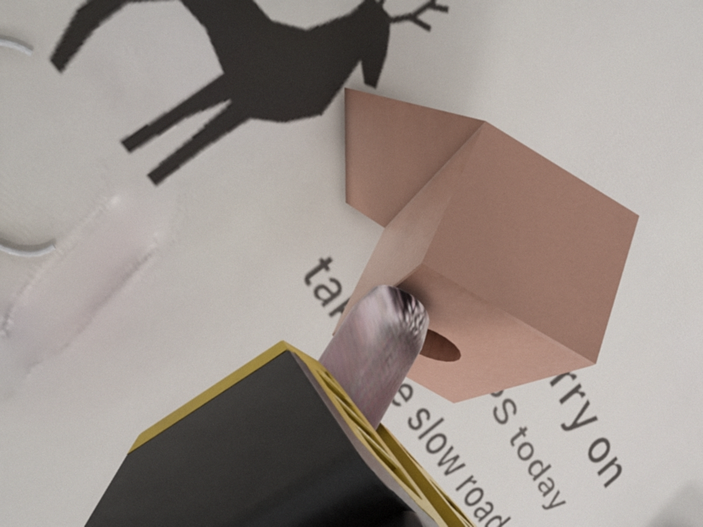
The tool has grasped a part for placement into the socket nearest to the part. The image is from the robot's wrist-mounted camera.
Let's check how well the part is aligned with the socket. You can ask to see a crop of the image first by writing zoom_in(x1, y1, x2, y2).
zoom_in(230, 170, 510, 450)
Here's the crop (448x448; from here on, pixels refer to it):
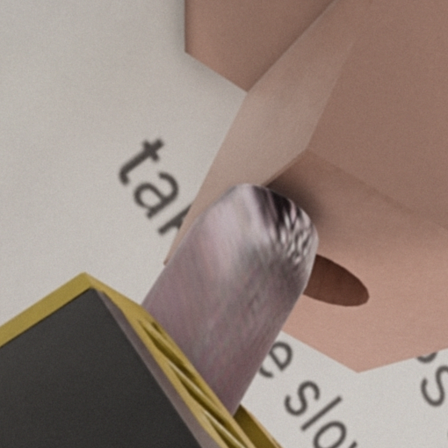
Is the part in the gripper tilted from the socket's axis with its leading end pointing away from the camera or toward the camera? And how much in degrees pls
Away, 5 deg
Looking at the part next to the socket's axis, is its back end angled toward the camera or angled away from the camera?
Toward
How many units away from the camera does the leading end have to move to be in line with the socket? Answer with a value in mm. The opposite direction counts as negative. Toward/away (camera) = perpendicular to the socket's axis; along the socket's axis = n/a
21.4
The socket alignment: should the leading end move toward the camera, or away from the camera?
Away
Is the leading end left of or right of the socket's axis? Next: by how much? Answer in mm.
Left, 9.5 mm
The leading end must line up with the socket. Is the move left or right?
Right
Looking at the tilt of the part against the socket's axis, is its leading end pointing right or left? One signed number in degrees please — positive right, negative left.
6
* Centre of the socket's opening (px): (311, 276)
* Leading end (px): (275, 210)
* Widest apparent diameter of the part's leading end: 101 px
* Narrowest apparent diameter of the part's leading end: 47 px
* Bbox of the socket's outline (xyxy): [256, 244, 369, 306]
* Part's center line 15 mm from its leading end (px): (228, 288)
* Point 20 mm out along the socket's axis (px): (267, 382)
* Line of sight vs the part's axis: 62 deg
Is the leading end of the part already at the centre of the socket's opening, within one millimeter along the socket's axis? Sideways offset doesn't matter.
Yes
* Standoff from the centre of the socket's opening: 0.9 mm
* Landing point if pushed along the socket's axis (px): (277, 205)
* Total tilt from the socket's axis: 7 deg
